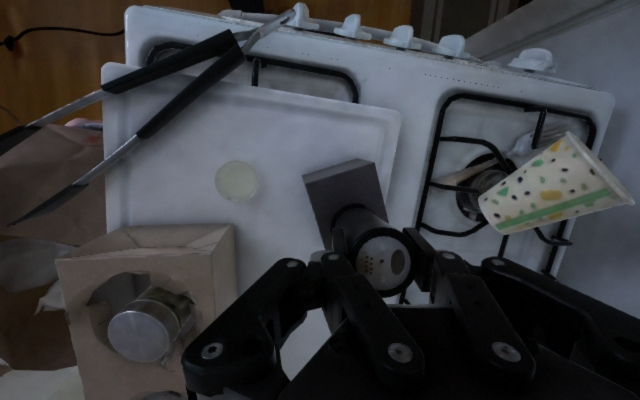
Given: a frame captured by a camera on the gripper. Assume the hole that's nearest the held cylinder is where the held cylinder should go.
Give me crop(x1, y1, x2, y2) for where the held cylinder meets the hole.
crop(290, 190, 460, 360)
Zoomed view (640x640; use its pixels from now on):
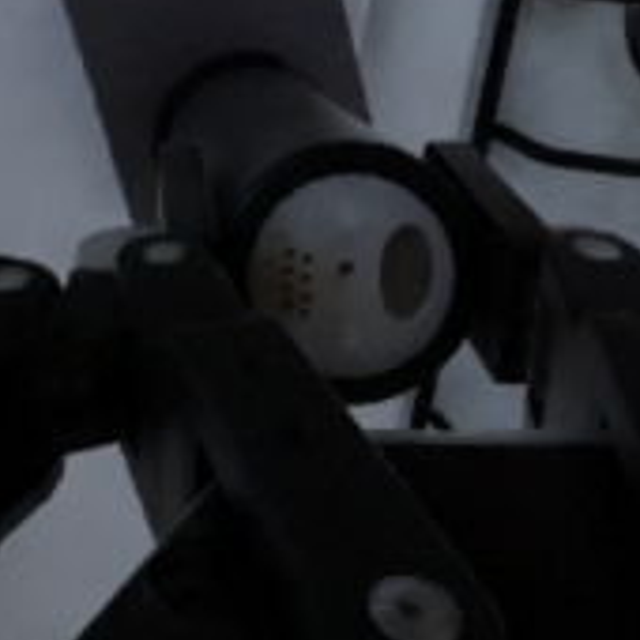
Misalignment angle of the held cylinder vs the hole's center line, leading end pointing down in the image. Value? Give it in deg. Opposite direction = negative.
8.8
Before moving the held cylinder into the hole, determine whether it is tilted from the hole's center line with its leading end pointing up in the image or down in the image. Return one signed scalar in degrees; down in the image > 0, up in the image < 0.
8.8
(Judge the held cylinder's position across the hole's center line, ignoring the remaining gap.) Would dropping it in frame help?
No
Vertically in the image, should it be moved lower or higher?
Higher
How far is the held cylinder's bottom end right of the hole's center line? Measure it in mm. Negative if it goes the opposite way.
1.1
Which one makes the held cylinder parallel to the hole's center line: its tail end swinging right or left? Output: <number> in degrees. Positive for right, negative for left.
7.3
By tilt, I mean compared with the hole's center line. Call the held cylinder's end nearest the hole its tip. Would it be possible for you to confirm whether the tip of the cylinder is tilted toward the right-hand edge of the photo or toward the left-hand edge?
It is tilted toward the right-hand edge.
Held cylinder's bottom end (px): (253, 154)
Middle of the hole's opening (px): (244, 141)
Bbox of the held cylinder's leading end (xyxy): [165, 67, 342, 241]
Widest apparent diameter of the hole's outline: 187 px
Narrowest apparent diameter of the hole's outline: 172 px
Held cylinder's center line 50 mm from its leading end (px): (291, 207)
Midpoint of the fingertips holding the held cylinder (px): (305, 191)
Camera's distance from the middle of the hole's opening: 23.2 cm
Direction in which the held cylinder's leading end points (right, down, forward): [0.01, -0.07, 1.00]
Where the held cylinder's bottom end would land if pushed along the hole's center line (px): (248, 148)
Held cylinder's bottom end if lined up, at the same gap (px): (249, 147)
